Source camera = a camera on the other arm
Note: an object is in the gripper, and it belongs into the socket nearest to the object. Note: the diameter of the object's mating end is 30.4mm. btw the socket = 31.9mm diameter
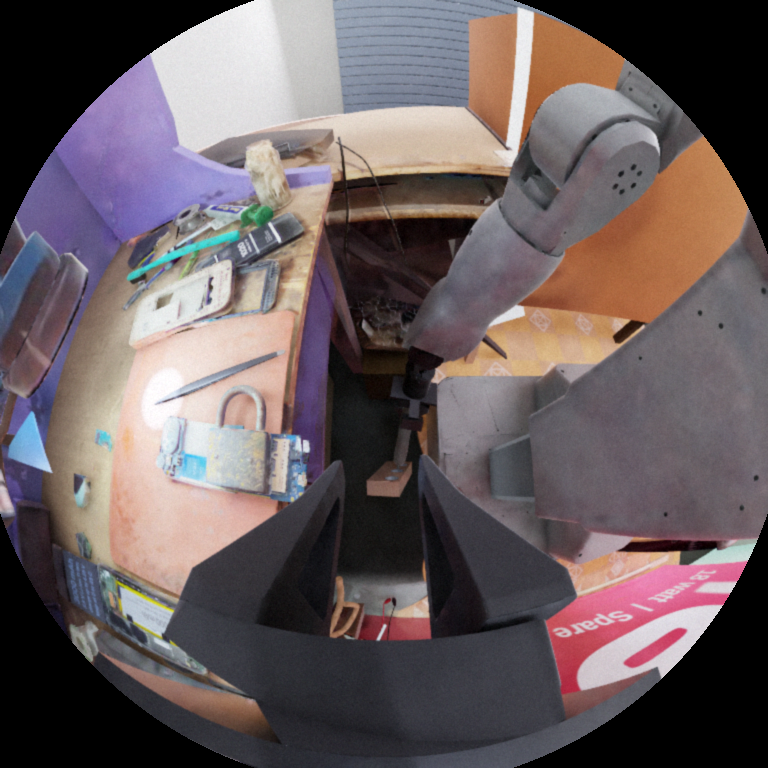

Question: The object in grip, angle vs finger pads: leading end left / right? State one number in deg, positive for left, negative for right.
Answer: -1

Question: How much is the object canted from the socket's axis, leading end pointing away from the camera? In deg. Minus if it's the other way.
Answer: 10

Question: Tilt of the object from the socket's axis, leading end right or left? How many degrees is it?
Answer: 11° left
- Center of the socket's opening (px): (397, 470)
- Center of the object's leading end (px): (397, 469)
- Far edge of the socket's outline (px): (397, 469)
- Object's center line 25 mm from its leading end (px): (399, 460)
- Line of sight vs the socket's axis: 76°
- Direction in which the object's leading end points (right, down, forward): [-0.16, 0.98, 0.11]
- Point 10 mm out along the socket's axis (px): (397, 467)

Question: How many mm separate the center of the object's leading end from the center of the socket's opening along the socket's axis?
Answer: Unclear at this size: about 0 to 35 mm. A closer look would help.
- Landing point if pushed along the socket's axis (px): (397, 471)
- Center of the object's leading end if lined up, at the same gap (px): (397, 468)
